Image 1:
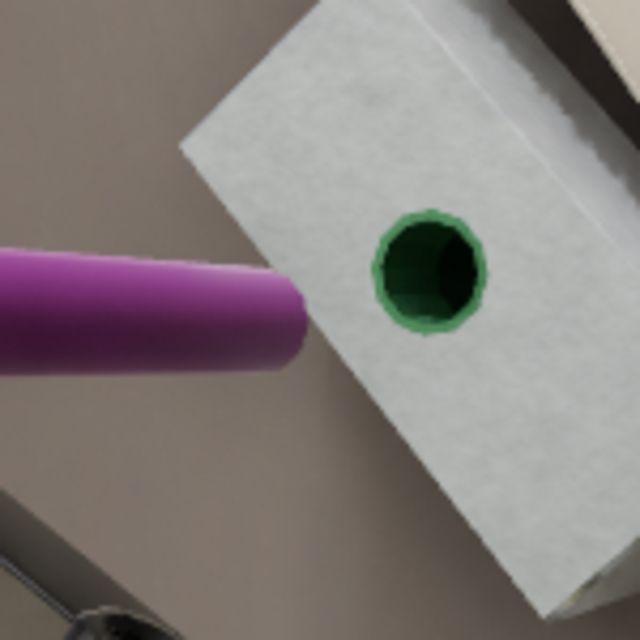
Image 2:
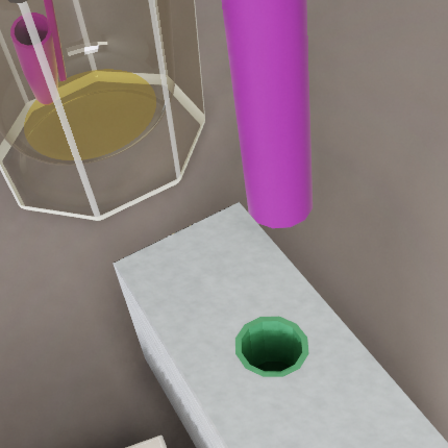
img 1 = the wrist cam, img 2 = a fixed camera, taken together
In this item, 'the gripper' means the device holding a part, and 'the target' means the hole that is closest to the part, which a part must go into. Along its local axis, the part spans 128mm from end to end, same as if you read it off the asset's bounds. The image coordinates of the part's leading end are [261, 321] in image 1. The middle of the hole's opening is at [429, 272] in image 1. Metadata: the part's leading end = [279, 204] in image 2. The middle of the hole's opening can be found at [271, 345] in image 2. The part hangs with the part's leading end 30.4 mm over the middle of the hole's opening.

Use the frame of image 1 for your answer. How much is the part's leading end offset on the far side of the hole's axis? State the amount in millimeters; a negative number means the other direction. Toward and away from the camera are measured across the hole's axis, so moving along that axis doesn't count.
+2

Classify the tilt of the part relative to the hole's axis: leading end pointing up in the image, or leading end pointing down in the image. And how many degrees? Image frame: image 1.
1° down

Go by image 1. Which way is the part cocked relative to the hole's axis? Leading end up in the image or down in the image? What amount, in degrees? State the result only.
1° down

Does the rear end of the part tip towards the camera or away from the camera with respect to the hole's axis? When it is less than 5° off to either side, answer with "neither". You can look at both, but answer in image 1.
neither

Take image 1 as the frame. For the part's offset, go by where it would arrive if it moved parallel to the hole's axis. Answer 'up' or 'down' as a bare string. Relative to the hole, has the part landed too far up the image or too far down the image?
down
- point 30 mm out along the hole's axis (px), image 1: [284, 268]
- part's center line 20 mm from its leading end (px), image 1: [139, 317]
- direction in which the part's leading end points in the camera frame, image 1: [0.48, 0.13, 0.87]
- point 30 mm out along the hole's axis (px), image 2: [260, 228]
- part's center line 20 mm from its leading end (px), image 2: [271, 93]
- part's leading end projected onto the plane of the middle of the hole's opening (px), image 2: [287, 325]
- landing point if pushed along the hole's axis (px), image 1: [410, 318]

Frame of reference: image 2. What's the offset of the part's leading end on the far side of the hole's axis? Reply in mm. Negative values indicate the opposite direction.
+4

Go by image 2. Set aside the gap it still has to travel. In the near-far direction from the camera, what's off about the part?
It's too far from the camera.
